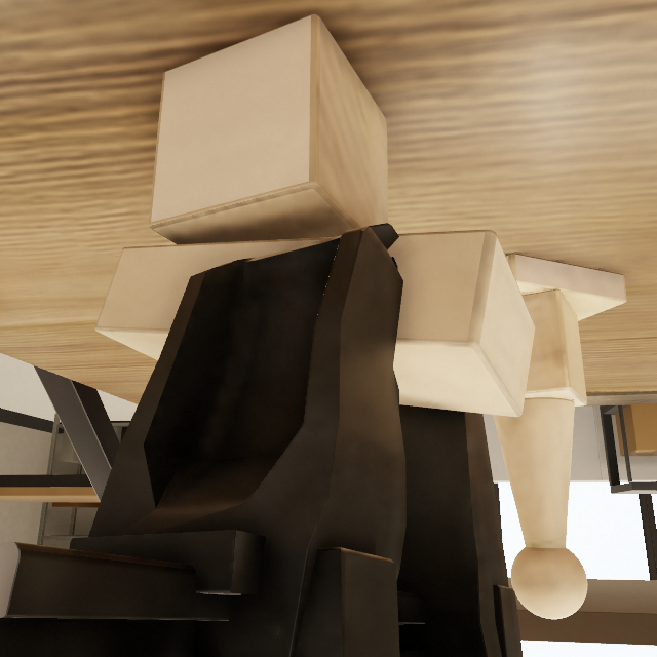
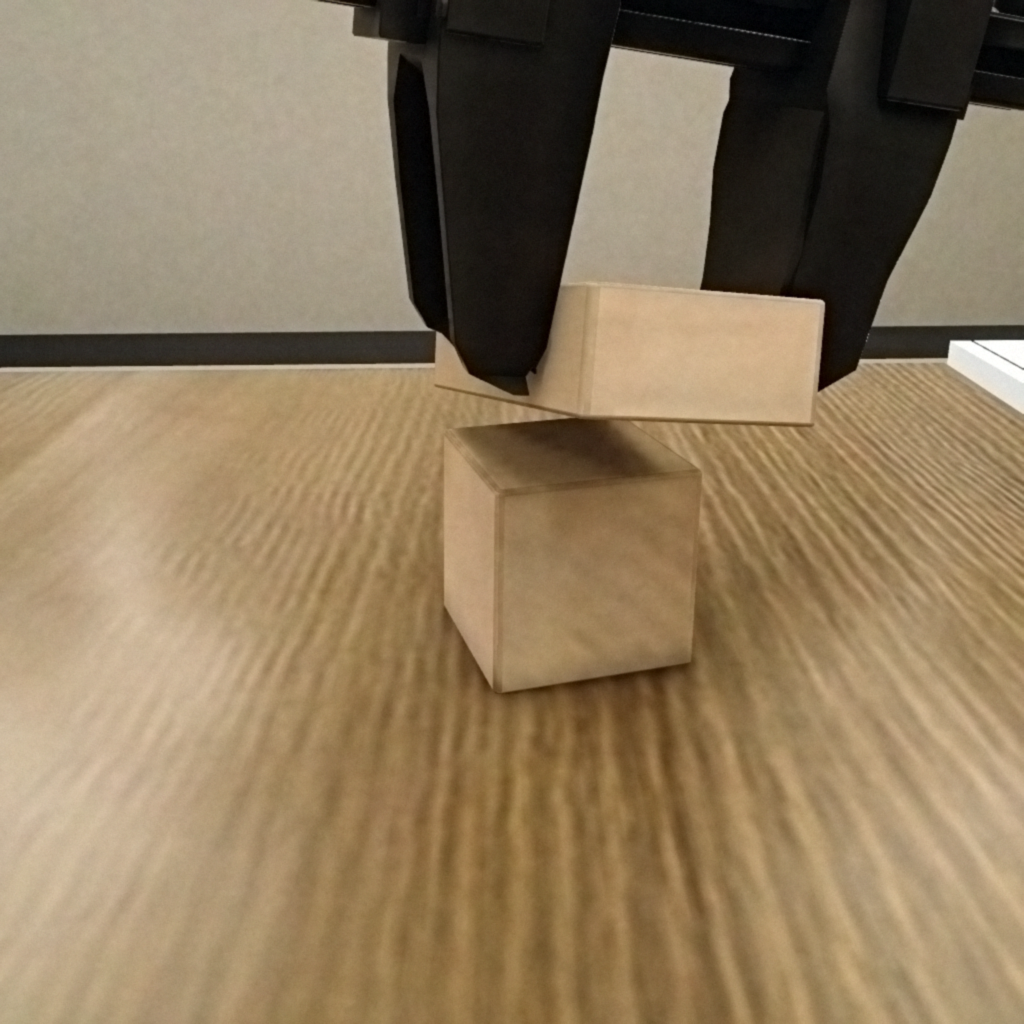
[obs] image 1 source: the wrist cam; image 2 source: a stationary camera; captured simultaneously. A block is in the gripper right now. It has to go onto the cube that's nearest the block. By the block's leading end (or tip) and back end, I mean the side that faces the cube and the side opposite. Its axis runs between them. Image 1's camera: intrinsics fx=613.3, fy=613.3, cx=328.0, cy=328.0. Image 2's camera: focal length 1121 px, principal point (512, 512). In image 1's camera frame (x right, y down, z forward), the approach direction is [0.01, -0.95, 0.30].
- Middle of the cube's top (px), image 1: (274, 246)
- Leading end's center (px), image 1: (322, 285)
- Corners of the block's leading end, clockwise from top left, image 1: (120, 246), (494, 227), (540, 327), (225, 317)
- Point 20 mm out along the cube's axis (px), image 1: (270, 362)
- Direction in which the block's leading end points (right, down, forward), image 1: [0.22, -0.92, 0.32]
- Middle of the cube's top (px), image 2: (565, 447)
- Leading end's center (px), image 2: (594, 404)
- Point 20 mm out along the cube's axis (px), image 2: (567, 307)
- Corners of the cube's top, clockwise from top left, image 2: (440, 427), (621, 411), (706, 470), (496, 492)
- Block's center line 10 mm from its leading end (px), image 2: (599, 328)
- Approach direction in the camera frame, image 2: [0.01, 0.93, 0.35]
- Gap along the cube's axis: 8.7 mm
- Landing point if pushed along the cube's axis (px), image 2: (593, 466)
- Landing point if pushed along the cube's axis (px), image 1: (322, 233)
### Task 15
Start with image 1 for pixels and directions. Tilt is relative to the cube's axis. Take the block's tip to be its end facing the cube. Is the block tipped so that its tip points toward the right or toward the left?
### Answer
Its tip points toward the right.
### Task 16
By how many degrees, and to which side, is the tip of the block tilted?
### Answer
13° to the right
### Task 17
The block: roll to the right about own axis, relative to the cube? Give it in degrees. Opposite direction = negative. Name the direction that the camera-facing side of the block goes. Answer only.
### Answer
-2
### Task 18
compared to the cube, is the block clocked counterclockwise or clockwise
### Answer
counterclockwise
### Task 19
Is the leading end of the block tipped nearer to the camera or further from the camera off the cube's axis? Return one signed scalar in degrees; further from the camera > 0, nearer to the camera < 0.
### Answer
1
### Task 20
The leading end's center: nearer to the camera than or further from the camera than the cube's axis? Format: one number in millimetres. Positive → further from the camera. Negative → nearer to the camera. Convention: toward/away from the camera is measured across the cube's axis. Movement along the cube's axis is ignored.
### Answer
-5.2
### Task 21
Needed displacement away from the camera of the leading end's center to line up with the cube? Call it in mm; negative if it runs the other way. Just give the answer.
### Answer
5.2
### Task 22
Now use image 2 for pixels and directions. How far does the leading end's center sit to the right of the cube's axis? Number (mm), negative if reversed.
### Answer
3.9
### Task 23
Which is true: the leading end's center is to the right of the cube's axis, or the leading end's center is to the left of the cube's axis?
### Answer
Right
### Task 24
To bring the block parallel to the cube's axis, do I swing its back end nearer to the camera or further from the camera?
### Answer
Nearer
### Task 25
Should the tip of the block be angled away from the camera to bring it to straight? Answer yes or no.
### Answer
yes
